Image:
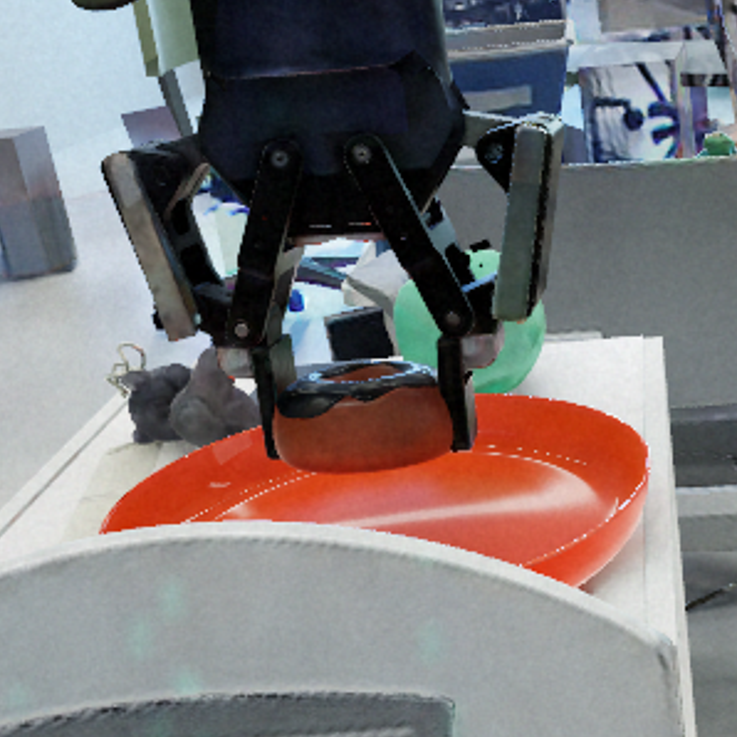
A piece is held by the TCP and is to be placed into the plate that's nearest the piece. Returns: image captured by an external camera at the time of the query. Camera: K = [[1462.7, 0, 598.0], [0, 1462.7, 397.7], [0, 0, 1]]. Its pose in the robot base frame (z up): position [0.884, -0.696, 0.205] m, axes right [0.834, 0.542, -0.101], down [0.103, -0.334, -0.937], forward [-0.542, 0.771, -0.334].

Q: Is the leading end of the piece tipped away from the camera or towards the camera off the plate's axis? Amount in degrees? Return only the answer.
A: 8.1 degrees towards
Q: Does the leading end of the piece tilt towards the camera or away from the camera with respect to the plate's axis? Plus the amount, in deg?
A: 8.1 degrees towards
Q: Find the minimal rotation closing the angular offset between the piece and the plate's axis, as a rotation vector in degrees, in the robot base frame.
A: [8, 3, 0]
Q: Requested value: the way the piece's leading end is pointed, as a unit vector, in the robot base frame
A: [0.06, -0.14, -0.99]
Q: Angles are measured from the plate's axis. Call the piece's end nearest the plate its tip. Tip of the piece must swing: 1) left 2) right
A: 2
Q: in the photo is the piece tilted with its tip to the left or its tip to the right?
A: left
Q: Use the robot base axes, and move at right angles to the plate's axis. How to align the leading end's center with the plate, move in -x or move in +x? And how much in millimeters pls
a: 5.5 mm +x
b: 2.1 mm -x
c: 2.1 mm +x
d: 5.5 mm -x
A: d
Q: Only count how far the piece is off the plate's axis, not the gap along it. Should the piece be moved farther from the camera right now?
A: Yes
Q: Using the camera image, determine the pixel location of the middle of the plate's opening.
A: (380, 487)
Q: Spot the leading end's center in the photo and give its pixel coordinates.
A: (372, 455)
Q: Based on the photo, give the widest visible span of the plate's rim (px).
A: 547
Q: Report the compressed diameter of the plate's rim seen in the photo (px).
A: 203
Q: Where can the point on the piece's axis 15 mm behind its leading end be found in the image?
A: (367, 410)
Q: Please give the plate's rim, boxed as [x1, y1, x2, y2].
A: [106, 394, 644, 616]
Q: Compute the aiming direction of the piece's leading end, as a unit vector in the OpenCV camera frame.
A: [0.07, 0.98, 0.19]
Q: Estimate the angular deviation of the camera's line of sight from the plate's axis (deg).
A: 68.2
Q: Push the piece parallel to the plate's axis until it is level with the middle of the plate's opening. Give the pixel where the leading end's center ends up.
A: (379, 497)
